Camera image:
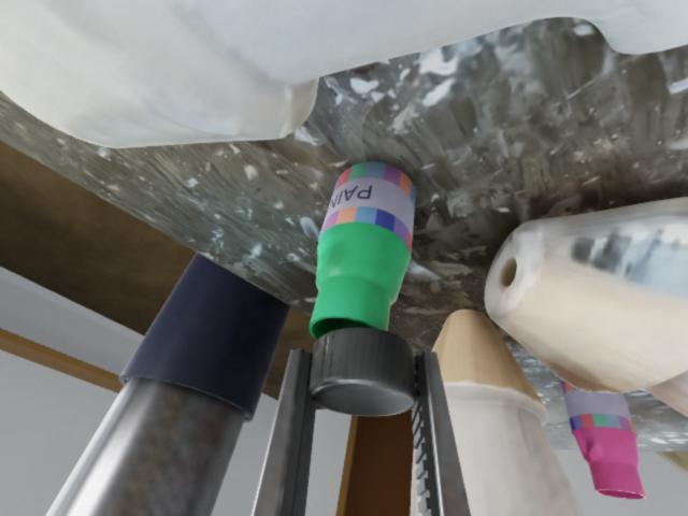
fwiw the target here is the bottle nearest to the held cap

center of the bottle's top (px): (347, 336)
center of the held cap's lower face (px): (363, 351)
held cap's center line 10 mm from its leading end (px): (362, 379)
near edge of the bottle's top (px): (349, 317)
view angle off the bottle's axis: 64.6°
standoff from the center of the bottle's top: 0.28 cm
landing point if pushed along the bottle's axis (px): (364, 343)
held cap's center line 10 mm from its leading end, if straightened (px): (359, 378)
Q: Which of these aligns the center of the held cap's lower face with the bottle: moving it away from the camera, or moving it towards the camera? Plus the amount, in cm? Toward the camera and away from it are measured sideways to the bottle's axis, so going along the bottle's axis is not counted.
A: 0.34 cm towards
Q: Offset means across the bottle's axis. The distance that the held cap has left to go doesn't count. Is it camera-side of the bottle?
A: No.
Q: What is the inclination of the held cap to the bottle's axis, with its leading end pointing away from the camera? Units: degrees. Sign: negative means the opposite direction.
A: 1.2
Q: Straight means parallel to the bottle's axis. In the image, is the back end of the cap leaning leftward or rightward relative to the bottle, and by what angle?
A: Rightward, 6.3°
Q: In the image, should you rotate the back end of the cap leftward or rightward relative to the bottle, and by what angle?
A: Leftward, 6.3°
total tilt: 6.4°
